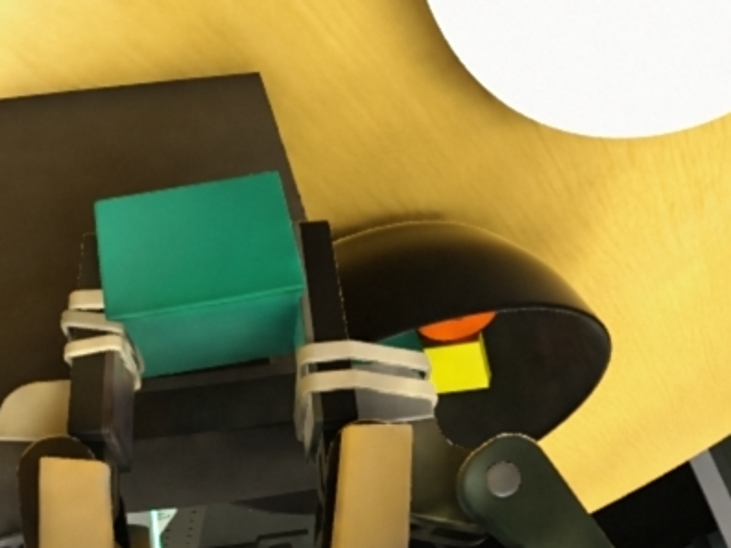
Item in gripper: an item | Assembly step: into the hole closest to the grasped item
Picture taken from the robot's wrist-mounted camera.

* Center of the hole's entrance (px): (197, 326)
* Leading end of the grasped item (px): (208, 315)
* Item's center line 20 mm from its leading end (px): (200, 276)
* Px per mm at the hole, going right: 4.7
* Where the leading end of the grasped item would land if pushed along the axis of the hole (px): (208, 333)
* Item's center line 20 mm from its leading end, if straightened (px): (206, 252)
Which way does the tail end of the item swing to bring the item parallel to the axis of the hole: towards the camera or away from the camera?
Away
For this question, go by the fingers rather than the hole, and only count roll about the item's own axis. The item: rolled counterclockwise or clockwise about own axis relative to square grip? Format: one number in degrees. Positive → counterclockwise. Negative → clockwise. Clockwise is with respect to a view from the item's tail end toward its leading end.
6.4
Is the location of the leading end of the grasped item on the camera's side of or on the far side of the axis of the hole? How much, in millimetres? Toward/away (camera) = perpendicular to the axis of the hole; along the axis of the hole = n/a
2.0 mm to the camera's side
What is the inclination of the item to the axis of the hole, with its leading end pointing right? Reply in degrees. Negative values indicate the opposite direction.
3.4
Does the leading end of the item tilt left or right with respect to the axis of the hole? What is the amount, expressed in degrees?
3.4 deg right
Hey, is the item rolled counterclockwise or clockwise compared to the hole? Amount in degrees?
0.5 deg counterclockwise
